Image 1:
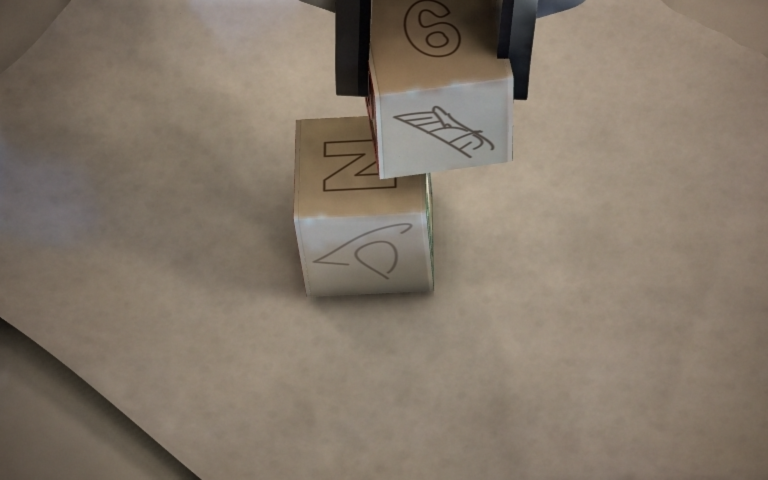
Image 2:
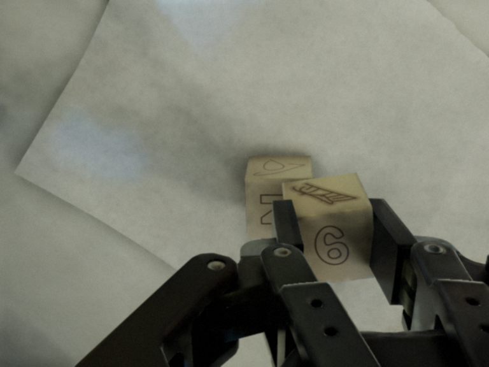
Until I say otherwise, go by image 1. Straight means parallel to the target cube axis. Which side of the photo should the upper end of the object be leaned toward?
The left.
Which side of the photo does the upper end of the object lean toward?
The right.
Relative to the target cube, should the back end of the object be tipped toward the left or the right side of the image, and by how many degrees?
Toward the left side, 2 degrees
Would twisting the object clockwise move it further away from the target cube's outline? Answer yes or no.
No
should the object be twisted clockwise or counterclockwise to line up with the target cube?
clockwise
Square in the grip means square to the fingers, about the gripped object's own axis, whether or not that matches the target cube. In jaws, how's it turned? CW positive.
-10°
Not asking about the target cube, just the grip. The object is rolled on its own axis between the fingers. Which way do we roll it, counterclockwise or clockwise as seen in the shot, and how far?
Clockwise, 10°
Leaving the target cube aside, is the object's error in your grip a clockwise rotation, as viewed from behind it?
No
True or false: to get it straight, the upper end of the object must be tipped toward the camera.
False
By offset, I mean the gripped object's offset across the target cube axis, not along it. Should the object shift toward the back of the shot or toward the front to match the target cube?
Toward the front
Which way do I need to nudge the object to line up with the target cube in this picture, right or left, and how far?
Left, 18.0 mm
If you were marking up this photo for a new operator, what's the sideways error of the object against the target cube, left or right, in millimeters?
Right, 18.0 mm
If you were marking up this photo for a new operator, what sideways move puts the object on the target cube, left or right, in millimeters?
Left, 18.0 mm
